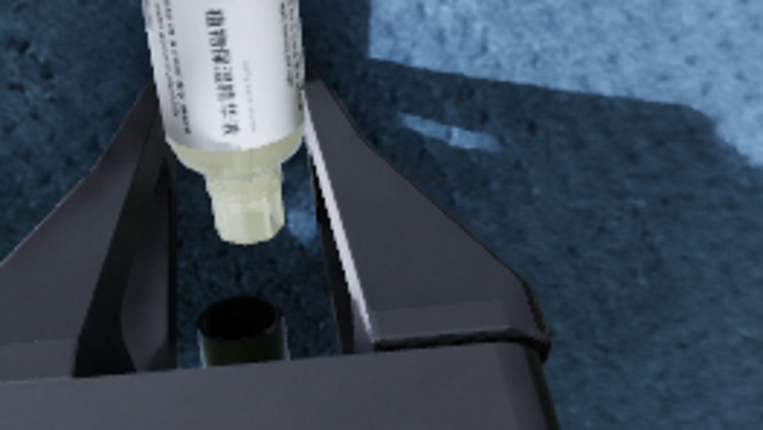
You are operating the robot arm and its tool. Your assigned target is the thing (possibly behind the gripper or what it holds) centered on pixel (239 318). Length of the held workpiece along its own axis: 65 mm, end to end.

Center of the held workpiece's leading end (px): [250, 225]
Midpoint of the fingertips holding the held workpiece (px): [235, 96]
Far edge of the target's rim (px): [237, 298]
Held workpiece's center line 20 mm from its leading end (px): [238, 137]
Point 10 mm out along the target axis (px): [234, 275]
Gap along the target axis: 19.8 mm
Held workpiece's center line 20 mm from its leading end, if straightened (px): [238, 132]
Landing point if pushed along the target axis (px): [261, 310]
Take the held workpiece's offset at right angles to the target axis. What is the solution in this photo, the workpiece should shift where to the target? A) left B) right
A
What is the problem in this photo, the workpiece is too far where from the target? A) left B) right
B
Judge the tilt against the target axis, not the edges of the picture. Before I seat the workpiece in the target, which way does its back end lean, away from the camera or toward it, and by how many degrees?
Toward the camera, by 7 degrees.
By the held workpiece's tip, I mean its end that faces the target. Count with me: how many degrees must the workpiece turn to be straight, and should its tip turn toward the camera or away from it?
7 degrees, toward the camera.
